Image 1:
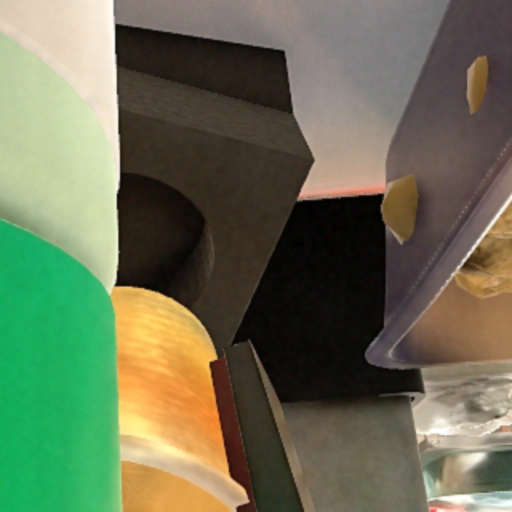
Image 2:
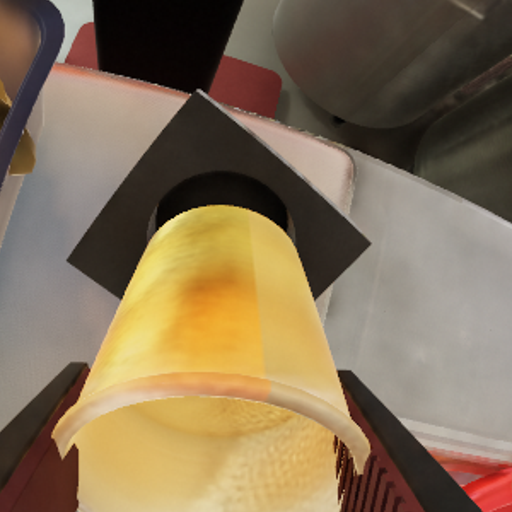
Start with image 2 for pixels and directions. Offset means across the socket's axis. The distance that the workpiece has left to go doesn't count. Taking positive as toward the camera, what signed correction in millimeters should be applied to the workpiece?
-5.1 mm
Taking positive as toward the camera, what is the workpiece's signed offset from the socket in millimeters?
+5.1 mm
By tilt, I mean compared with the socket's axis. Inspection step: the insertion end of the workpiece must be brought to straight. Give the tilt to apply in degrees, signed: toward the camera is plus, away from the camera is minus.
-12°
